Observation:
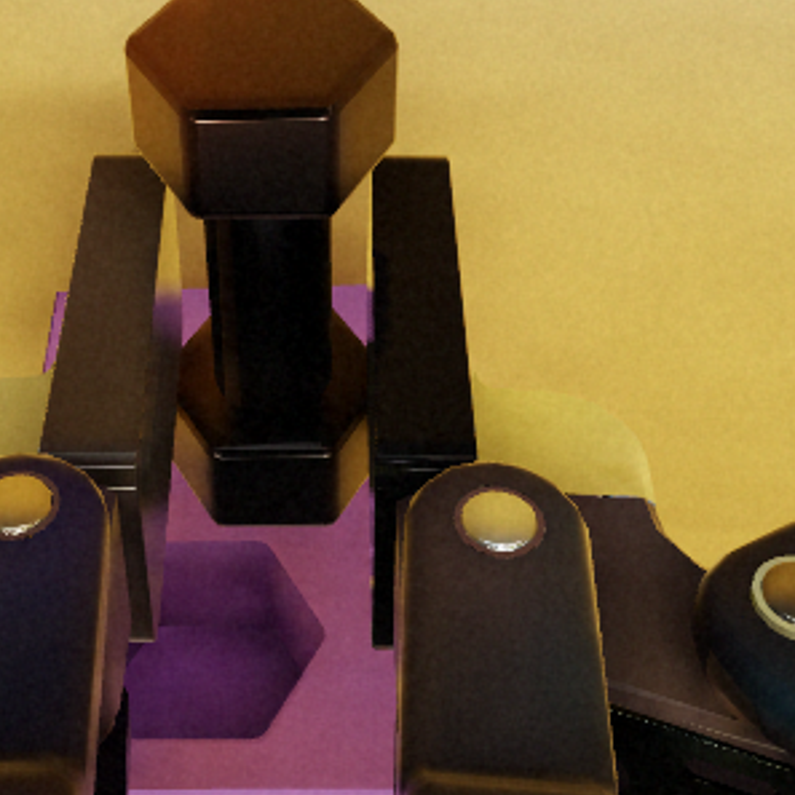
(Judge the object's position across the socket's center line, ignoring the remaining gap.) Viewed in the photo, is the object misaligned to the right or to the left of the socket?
Right
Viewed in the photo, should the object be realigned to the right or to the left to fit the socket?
Left
